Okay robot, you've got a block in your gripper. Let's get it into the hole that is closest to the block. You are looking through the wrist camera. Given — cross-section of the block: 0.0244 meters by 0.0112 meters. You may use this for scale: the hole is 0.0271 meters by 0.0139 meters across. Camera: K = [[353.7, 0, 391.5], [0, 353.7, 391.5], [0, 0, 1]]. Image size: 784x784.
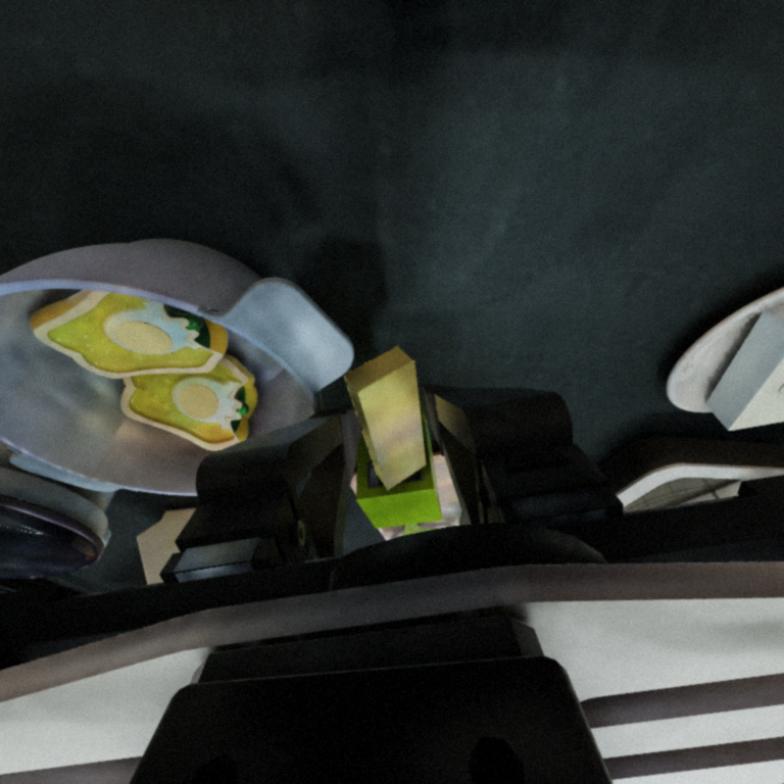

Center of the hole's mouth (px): [394, 471]
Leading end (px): [401, 470]
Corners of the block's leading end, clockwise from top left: [376, 475], [414, 450], [426, 465], [387, 491]
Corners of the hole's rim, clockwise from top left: [370, 463], [418, 456], [421, 479], [370, 486]
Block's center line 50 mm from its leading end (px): [388, 411]
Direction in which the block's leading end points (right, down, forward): [0.13, 0.66, 0.74]
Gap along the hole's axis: 3.4 mm
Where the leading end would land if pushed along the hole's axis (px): [402, 473]
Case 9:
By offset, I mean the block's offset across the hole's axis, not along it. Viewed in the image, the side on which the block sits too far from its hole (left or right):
Right
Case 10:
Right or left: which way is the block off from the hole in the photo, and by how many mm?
Right, 3.4 mm
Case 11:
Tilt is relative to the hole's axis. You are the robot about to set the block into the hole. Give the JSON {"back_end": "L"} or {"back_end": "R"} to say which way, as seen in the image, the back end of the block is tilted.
{"back_end": "R"}
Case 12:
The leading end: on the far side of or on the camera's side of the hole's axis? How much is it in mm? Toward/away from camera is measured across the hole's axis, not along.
Camera's side, 3.0 mm
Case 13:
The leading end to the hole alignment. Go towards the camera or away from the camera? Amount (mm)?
Away, 3.0 mm
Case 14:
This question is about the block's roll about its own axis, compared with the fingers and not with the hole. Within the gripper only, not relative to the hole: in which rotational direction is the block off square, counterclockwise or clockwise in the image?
Counterclockwise
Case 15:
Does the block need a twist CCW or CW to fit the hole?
It needs a 30° twist CW.
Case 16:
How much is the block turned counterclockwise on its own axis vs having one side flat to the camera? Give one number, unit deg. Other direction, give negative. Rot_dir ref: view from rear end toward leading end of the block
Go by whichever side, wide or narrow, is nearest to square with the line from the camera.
23
